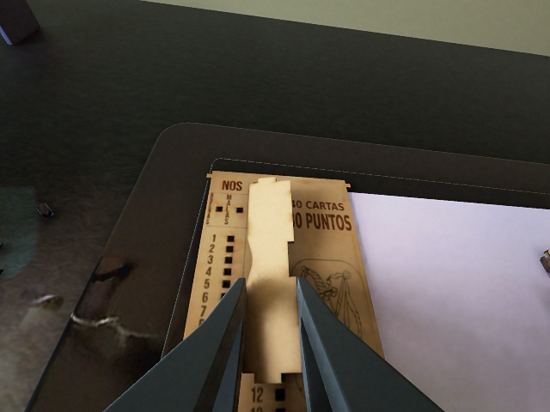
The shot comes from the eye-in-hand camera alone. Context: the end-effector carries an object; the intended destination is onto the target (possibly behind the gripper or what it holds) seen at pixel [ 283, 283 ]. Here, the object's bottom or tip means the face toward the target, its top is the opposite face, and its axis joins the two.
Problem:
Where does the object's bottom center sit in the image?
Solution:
(271, 261)

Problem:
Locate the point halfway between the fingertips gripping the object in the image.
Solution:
(271, 288)

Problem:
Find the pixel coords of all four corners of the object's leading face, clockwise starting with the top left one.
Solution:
(250, 182), (290, 178), (302, 382), (243, 383)

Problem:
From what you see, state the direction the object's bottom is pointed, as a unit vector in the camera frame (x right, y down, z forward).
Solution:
[0.12, 0.50, 0.86]

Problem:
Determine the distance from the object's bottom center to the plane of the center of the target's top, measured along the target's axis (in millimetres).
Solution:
10.8

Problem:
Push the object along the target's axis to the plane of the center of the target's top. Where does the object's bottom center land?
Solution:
(269, 270)

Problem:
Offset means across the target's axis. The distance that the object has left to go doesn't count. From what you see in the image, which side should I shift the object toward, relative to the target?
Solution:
The right

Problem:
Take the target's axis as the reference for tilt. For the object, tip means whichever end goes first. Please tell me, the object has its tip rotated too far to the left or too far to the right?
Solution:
Too far to the right.

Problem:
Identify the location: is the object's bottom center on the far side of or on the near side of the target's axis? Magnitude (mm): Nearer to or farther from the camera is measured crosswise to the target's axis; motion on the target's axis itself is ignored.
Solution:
3.6 mm to the far side

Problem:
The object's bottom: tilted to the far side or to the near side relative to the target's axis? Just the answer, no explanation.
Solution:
far side

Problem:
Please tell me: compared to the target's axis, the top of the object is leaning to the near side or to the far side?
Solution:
near side
